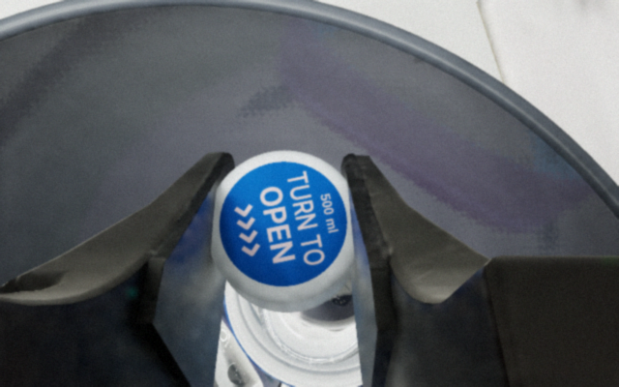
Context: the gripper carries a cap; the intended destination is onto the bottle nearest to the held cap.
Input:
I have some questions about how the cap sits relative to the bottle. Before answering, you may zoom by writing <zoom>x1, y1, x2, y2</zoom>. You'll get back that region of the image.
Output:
<zoom>110, 27, 470, 387</zoom>
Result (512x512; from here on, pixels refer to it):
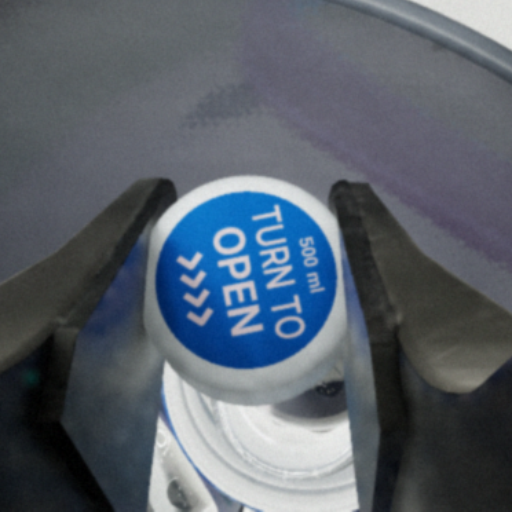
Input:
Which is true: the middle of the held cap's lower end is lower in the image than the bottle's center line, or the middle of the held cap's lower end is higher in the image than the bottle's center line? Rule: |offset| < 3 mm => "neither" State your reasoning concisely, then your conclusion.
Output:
Leading end at [253, 302], bottle at [295, 398]
Gap along the axis ≈ 7.0 mm
Pushed straight on, it lands at [256, 302]
Its miss has a component of 96.5 px up in the image
Scale that way ≈ 6.36 px/mm
Offset = 96.5 / 6.36 = 15.2 mm
So: Higher
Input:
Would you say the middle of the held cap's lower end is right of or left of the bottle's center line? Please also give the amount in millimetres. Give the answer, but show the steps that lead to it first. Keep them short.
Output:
Leading end at [253, 302], bottle at [295, 398]
Gap along the axis ≈ 7.0 mm
Pushed straight on, it lands at [256, 302]
Its miss has a component of 38.6 px left
Scale that way ≈ 6.31 px/mm
Offset = 38.6 / 6.31 = 6.1 mm
So: Left, 6.1 mm
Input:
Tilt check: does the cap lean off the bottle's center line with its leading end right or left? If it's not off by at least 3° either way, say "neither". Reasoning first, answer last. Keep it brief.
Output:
Leading end at [253, 302]
10 mm back along its center line: [249, 288]
If it were straight, that would be at [247, 302]
The difference has a component of 1.7 px right
At about 7.09 px/mm, that's 1.7 / 7.09 = 0.2 mm
Its tail end leans asin(0.2 / 10) = 1° that way, so its leading end points left
So: neither
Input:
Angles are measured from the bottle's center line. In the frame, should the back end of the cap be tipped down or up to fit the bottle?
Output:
down
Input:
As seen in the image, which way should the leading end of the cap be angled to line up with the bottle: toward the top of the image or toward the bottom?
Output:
top
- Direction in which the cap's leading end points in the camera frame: [0.03, 0.27, 0.96]
